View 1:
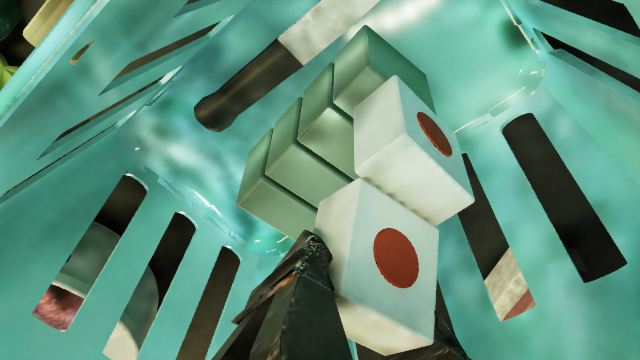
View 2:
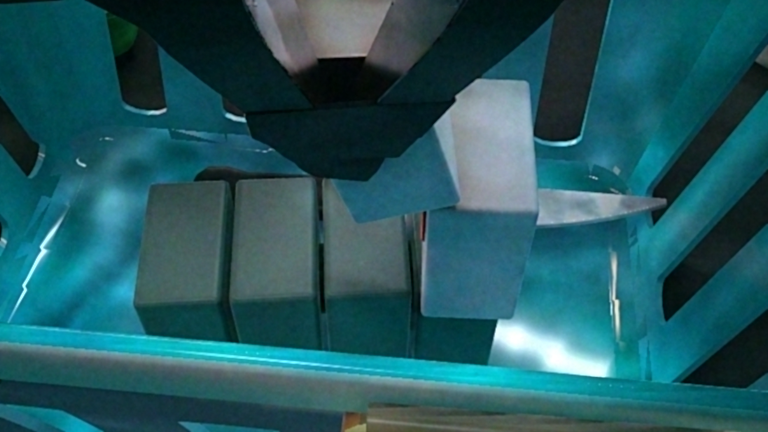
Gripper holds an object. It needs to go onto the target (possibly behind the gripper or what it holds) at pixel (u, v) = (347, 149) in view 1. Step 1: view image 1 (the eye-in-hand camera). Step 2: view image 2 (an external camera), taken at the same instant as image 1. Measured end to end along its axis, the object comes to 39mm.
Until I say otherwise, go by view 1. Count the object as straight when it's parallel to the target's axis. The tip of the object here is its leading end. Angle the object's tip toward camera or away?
away

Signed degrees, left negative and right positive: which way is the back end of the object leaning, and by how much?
-9°

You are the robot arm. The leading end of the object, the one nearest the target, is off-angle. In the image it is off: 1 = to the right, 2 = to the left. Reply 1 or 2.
1

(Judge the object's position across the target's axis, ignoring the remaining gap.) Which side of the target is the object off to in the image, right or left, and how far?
Right, 10.1 mm

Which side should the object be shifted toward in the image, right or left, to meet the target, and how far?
Left, 10.1 mm

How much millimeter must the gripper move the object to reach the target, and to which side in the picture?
10.1 mm to the left
